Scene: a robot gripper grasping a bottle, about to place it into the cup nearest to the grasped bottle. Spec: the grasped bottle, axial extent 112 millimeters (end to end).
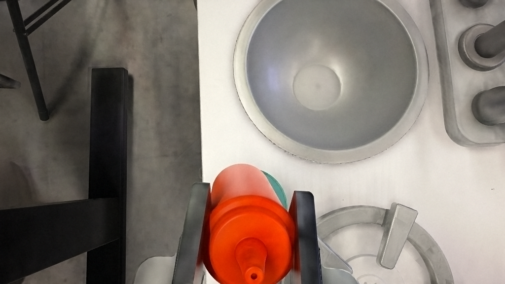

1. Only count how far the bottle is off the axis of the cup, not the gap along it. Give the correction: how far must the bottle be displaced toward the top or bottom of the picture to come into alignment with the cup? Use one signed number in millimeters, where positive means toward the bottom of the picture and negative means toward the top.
+9.4 mm

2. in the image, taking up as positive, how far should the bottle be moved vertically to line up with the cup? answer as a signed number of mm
-9.4 mm

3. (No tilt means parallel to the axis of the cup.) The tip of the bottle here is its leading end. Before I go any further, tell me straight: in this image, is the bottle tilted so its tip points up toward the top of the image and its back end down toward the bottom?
Yes

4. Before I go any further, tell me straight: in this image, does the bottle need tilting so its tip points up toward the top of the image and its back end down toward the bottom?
No
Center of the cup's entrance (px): (247, 207)
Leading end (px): (241, 192)
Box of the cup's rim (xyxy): [210, 170, 285, 246]
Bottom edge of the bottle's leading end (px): (240, 221)
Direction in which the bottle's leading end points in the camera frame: [-0.07, -0.07, 1.00]

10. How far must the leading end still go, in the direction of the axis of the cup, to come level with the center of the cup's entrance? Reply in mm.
Hard to tell from nearly end-on: probably 0 to 14 mm. A side view would settle it.
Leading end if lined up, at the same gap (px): (247, 208)
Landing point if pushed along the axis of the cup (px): (241, 192)
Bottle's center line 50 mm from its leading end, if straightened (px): (239, 194)
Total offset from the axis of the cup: 10.2 mm
